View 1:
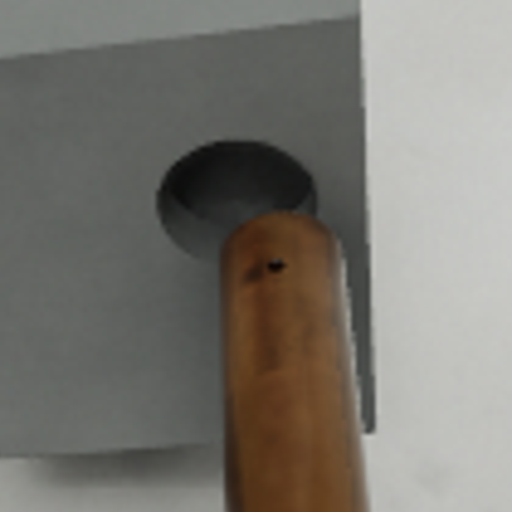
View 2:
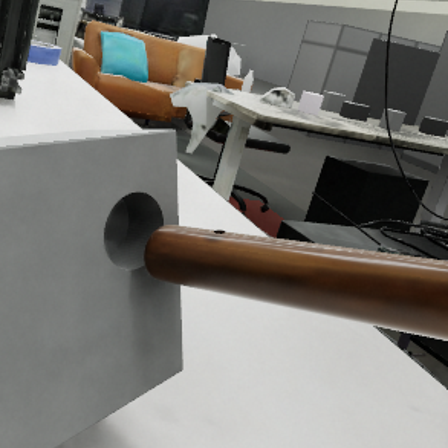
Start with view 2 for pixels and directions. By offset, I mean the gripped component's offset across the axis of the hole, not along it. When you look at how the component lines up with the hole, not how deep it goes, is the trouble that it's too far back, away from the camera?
Yes

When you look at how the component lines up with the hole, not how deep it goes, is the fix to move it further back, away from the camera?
No

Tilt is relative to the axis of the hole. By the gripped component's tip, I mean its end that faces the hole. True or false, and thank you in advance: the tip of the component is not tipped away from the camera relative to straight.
True

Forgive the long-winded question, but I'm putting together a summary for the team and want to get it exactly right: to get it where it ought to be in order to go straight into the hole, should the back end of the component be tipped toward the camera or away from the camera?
Toward

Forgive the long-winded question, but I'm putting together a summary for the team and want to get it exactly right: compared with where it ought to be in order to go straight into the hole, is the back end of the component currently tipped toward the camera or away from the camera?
Away

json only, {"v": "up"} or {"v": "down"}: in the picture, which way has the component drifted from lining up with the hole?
{"v": "down"}

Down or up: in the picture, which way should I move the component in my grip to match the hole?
up

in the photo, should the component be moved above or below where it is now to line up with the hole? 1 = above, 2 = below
1
